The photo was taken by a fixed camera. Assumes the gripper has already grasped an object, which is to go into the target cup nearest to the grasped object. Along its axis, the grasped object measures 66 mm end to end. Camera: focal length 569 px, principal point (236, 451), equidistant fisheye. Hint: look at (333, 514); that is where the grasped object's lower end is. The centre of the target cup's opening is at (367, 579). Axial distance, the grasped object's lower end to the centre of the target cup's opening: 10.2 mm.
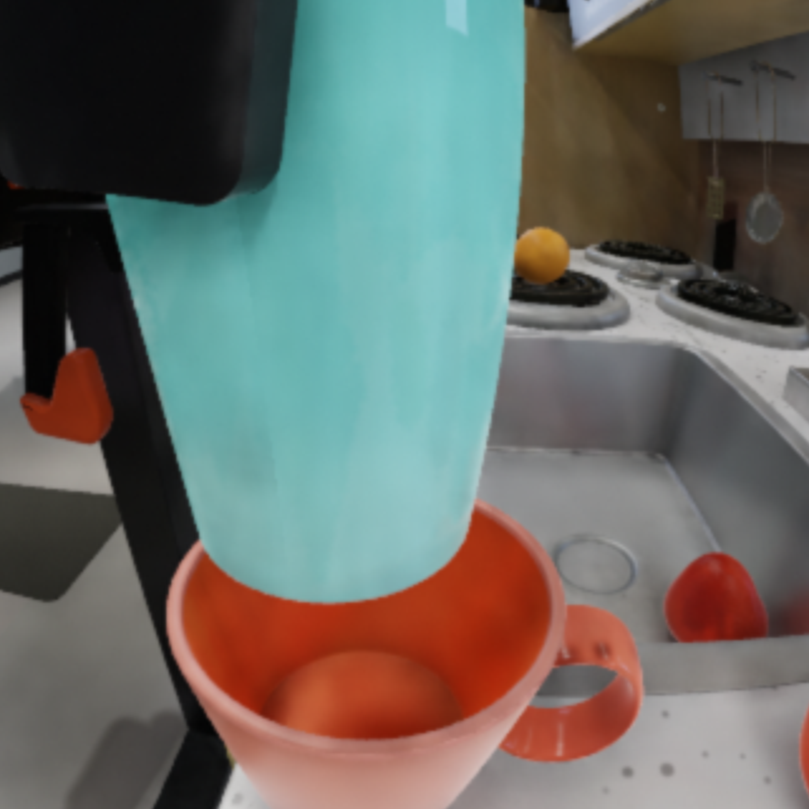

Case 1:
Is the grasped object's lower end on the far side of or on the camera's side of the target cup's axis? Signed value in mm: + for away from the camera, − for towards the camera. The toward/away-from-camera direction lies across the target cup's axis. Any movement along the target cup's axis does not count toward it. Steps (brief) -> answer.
Leading end at (333, 514), target cup at (367, 579)
Gap along the axis ≈ 10.2 mm
Pushed straight in, it lands at (335, 571)
Its miss has a component of 8.7 px away from the camera
Scale that way ≈ 4.48 px/mm
Offset = 8.7 / 4.48 = 1.9 mm
Answer: 1.9
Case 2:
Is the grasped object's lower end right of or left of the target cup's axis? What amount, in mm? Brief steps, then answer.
Leading end at (333, 514), target cup at (367, 579)
Gap along the axis ≈ 10.2 mm
Pushed straight in, it lands at (335, 571)
Its miss has a component of 31.4 px left
Scale that way ≈ 6.84 px/mm
Offset = 31.4 / 6.84 = 4.6 mm
Answer: Left, 4.6 mm
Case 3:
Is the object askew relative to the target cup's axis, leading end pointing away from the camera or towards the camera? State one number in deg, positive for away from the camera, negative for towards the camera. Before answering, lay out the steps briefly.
If it were straight, the object would be seen about 55° from end-on
It's seen about 55° from end-on
Its back end leans 55 - 55 = 0°
Answer: 0
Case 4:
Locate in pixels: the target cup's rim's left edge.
(185, 579)
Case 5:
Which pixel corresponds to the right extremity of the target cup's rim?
(545, 571)
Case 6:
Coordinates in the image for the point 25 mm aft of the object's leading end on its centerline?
(325, 337)
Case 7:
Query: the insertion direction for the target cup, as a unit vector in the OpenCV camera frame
[0.12, 0.88, 0.46]
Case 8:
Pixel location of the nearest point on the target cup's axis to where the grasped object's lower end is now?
(367, 522)
